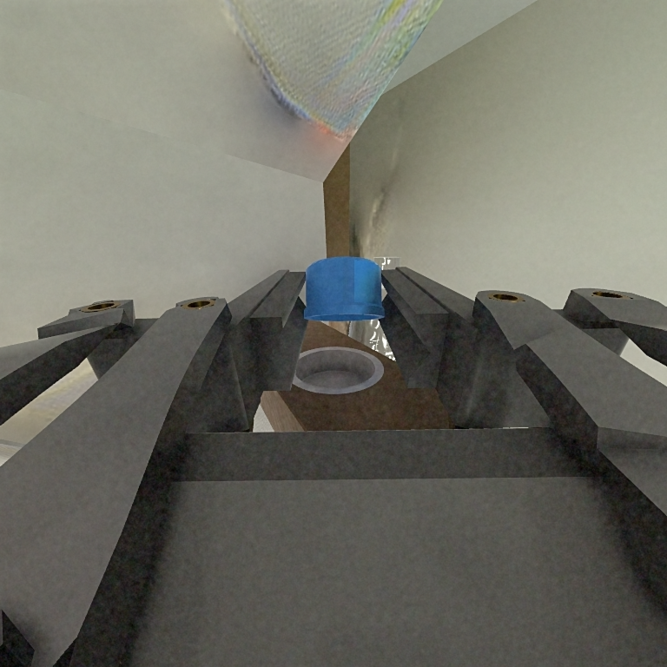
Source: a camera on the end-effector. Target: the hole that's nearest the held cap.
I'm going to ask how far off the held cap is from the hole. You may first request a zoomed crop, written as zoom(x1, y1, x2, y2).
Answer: zoom(280, 240, 480, 440)
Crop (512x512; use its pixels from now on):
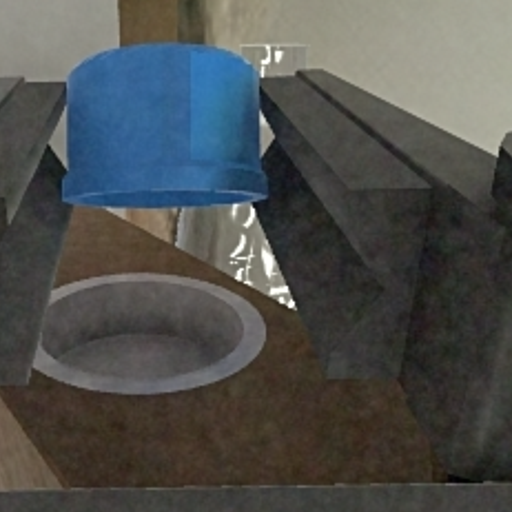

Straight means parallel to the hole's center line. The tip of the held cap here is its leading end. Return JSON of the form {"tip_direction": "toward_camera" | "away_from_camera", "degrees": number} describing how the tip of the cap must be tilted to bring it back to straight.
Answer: {"tip_direction": "away_from_camera", "degrees": 22}

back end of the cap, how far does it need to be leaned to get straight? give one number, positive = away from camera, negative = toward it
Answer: -22°

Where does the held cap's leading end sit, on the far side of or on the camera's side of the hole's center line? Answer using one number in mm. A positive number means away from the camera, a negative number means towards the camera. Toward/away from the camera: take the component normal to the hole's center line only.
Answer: -4.1

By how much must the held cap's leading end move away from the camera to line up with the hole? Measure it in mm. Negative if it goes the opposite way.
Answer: 4.1

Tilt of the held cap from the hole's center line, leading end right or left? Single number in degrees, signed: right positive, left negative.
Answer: 1
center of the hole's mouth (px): (139, 322)
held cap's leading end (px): (164, 200)
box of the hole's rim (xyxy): [35, 280, 243, 379]
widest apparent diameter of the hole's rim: 208 px
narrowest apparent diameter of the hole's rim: 98 px
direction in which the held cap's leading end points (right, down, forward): [0.01, 1.00, -0.03]

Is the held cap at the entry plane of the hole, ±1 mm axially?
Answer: no
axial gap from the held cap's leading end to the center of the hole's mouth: 24.3 mm
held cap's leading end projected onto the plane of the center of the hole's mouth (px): (163, 333)
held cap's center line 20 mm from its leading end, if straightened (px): (164, 72)
